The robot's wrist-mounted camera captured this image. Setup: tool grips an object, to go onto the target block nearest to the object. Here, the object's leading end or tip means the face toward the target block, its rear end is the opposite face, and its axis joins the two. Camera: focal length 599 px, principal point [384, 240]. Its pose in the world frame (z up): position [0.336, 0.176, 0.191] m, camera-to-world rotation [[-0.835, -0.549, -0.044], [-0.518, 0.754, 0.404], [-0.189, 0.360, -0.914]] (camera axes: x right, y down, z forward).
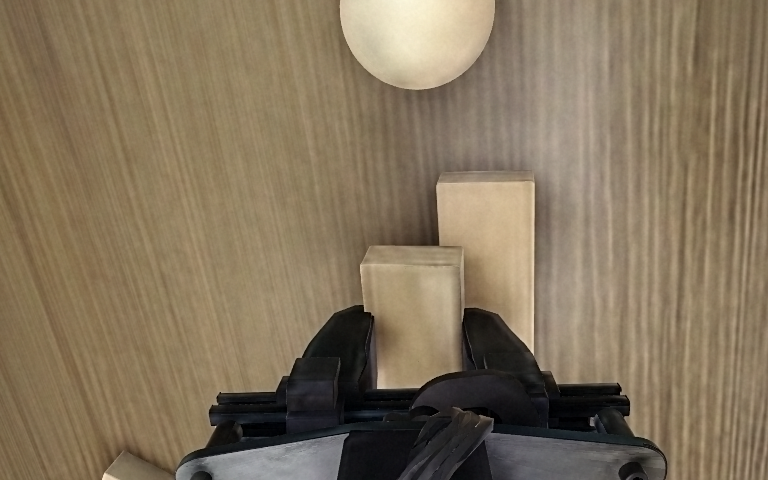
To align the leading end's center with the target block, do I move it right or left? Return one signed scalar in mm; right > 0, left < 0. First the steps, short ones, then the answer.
Leading end at [420, 329], target block at [487, 315]
Gap along the axis ≈ 6.2 mm
Pushed straight on, it lands at [422, 320]
Its miss has a component of 63.4 px left
Scale that way ≈ 3.03 px/mm
Offset = 63.4 / 3.03 = 20.9 mm
Answer: 20.9
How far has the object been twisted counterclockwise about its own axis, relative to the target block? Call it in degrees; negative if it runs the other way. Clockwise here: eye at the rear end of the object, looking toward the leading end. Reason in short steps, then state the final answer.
Across its leading end, its midline runs from [376, 327] to [465, 330]
Matched to the target block, that would run from [376, 328] to [465, 330]
So it's rolled about 1° clockwise
Answer: -1
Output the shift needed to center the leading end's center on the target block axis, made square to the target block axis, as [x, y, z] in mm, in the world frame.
[-16.2, -14.6, 0.0]
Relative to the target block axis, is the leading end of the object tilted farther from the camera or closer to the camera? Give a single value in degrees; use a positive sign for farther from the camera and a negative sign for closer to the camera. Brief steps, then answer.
If it were straight, the object would be seen about 31° from end-on
It's seen about 32° from end-on
Its rear end leans 32 - 31 = 1° farther from the camera, so its leading end points closer to the camera
Answer: -1
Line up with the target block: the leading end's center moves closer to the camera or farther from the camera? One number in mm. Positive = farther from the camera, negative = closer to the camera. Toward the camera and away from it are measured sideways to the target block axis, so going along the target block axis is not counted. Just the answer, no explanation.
-6.1
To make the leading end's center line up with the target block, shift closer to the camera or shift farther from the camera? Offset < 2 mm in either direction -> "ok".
Closer
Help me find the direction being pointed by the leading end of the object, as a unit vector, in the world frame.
[0.02, -0.02, -1.00]
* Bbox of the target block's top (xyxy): [434, 179, 536, 432]
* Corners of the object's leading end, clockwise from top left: [369, 245], [463, 245], [467, 406], [383, 401]
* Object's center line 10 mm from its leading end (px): [416, 346]
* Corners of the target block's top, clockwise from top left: [434, 182], [536, 179], [534, 432], [448, 427]
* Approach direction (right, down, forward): [0.19, -0.36, 0.91]
